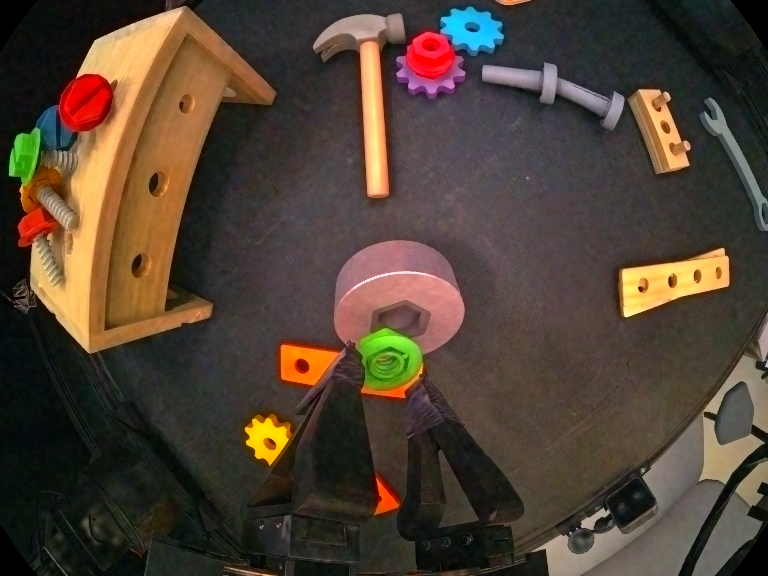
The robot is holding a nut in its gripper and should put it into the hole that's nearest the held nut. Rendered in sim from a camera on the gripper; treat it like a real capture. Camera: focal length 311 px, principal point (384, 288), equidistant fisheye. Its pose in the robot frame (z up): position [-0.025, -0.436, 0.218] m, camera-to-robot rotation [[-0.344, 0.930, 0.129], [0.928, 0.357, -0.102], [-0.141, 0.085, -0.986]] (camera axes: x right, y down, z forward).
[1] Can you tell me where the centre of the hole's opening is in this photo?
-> (400, 323)

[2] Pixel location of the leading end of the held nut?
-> (382, 350)

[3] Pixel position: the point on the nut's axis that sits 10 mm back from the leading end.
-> (386, 362)

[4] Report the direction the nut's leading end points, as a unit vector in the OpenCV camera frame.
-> [-0.17, -0.44, 0.88]

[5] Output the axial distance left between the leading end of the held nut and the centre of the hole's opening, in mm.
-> 17 mm

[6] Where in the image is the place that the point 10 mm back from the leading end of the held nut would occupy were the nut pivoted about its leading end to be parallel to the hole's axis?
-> (384, 366)

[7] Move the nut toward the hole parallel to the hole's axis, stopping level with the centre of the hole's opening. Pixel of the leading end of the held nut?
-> (381, 324)

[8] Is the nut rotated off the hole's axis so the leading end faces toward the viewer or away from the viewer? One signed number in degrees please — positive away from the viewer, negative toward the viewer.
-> +15

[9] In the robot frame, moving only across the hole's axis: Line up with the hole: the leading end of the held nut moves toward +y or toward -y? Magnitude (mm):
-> +y, 9 mm

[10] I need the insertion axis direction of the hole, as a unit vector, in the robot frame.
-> [-0.52, -0.37, -0.77]

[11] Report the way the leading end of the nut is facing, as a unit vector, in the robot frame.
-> [-0.24, -0.41, -0.88]

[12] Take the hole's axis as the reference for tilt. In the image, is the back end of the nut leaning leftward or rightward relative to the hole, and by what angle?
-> Rightward, 8°

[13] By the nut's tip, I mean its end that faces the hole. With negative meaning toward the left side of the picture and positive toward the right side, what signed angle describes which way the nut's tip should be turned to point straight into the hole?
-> +8°

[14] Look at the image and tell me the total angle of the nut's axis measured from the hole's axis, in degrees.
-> 17°
